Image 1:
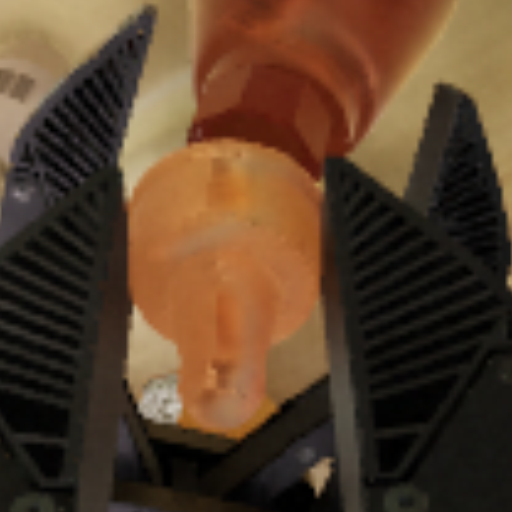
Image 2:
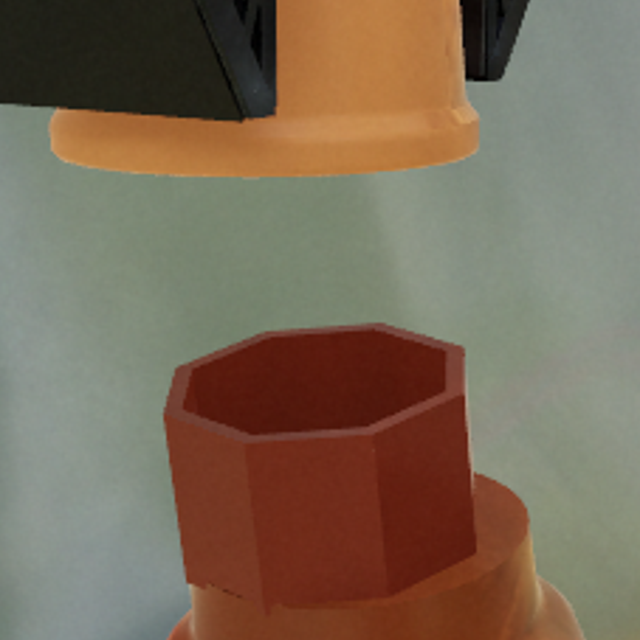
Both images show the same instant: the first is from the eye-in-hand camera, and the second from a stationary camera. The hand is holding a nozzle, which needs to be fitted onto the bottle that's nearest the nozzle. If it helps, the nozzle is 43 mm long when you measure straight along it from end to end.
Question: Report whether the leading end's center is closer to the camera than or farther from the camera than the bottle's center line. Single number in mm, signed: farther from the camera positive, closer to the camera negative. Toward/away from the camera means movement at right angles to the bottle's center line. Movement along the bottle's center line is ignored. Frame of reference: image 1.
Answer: -2

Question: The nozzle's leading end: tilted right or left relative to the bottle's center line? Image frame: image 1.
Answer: left

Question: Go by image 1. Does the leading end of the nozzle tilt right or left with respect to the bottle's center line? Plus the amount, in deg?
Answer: 11° left

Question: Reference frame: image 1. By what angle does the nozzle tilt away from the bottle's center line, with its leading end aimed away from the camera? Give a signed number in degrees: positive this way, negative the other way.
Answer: 4
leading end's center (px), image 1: (226, 221)
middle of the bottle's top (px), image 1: (249, 166)
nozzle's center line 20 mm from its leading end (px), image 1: (224, 304)
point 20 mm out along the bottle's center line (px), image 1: (224, 239)
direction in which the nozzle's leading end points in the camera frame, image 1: [-0.02, -0.51, 0.86]
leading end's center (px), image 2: (266, 152)
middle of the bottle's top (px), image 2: (315, 379)
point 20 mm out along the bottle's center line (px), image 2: (289, 132)
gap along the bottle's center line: 18 mm
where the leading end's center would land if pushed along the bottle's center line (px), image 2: (290, 375)
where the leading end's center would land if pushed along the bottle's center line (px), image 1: (248, 155)
